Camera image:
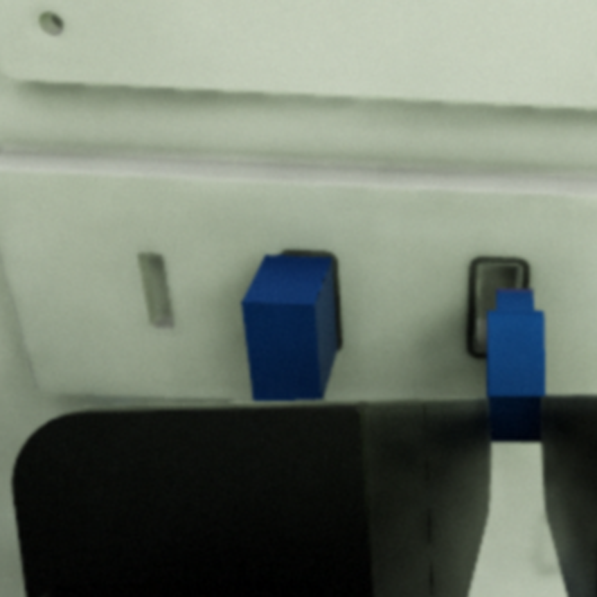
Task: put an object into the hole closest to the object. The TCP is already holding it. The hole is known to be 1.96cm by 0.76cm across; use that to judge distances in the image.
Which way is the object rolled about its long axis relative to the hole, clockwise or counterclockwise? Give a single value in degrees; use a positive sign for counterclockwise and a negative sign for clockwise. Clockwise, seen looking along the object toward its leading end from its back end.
+2
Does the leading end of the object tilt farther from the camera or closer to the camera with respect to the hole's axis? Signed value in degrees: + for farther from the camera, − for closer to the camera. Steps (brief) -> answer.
If it were straight, the object would be seen about 35° from end-on
It's seen about 34° from end-on
Its back end leans 35 - 34 = 1° closer to the camera, so its leading end points farther from the camera
Final answer: +1
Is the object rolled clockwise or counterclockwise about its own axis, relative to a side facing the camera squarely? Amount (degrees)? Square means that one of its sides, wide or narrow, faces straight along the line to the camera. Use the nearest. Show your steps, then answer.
Across its leading end, its midline runs from (495, 329) to (531, 330)
Square to the camera, that would run from (495, 330) to (531, 329)
So it's rolled about 2° clockwise
Final answer: 2 deg clockwise
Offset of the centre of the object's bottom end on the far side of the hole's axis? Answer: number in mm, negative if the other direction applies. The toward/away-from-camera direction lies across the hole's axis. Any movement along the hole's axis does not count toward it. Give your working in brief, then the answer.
Leading end at (513, 330), hole at (497, 309)
Gap along the axis ≈ 4.4 mm
Pushed straight in, it lands at (513, 317)
Its miss has a component of 7.1 px farther from the camera
Scale that way ≈ 4.35 px/mm
Offset = 7.1 / 4.35 = 1.6 mm
Final answer: +1.6
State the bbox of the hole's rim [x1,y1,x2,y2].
[476, 265, 520, 352]
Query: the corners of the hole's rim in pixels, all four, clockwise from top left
(479, 265), (520, 266), (514, 352), (476, 350)
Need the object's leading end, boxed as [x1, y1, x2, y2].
[495, 288, 533, 369]
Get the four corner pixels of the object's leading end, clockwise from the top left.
(496, 288), (533, 288), (529, 369), (495, 369)
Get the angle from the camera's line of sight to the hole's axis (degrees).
33
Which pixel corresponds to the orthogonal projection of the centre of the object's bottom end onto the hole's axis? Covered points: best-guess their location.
(497, 322)
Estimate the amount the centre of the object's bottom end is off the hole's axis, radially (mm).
3.5
